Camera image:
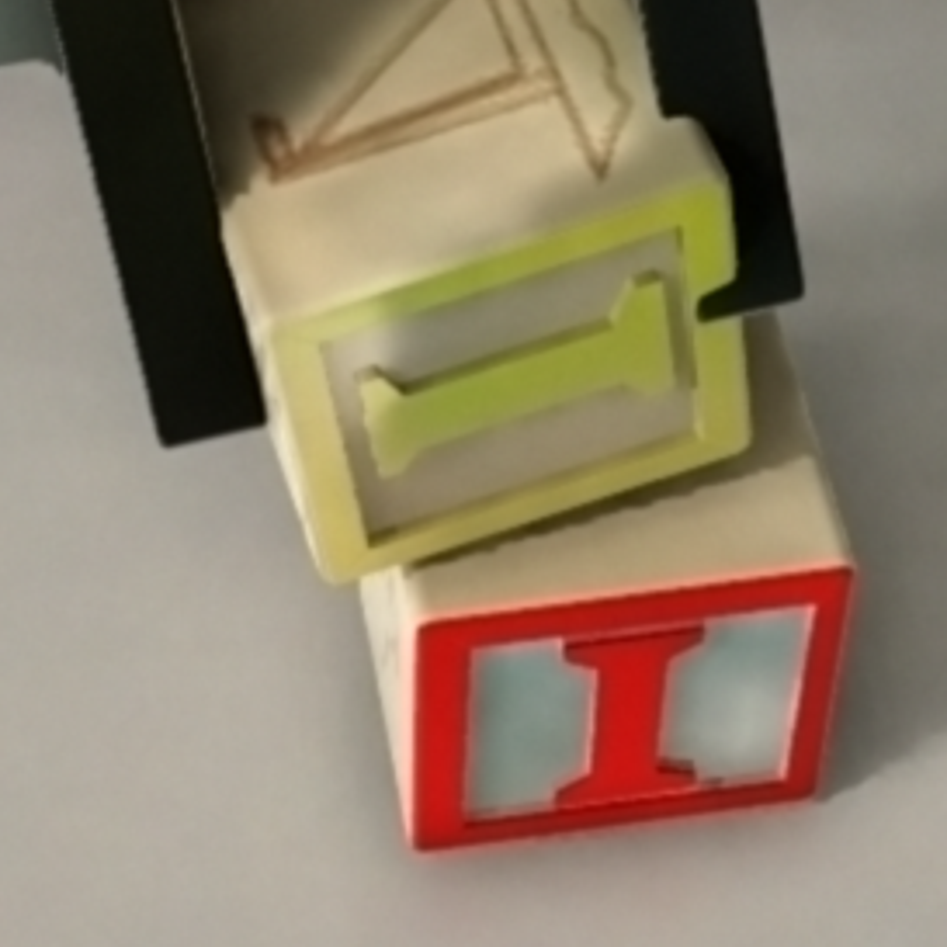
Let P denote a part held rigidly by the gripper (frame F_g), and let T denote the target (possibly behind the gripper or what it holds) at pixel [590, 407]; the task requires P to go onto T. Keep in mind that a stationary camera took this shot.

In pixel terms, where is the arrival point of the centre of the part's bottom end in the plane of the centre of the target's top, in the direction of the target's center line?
x=467, y=363

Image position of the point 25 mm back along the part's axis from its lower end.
x=424, y=111

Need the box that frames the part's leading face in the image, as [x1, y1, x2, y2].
[201, 115, 755, 593]

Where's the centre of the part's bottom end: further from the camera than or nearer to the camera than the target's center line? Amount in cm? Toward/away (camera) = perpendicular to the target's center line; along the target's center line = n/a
further, 0.31 cm

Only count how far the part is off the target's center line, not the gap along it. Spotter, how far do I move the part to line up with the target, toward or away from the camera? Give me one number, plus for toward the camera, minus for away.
+3.1 mm

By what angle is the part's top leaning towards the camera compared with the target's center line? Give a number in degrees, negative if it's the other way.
+2

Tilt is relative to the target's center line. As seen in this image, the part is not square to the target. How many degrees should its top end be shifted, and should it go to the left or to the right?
7 degrees, to the right

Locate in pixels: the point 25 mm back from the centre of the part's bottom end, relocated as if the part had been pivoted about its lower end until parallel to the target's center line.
x=476, y=99

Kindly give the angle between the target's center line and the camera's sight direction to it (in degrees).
37 degrees

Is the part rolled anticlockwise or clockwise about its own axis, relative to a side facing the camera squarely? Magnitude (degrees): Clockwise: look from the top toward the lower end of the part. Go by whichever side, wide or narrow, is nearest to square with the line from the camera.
anticlockwise, 10 degrees

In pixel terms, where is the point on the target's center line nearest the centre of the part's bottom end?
x=591, y=387

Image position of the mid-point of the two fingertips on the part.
x=464, y=316

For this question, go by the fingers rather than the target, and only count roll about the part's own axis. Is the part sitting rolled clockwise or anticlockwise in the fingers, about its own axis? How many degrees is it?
anticlockwise, 6 degrees

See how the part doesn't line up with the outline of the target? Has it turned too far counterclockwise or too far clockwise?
counterclockwise

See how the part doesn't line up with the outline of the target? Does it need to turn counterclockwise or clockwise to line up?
clockwise

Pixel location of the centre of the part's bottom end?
x=468, y=343
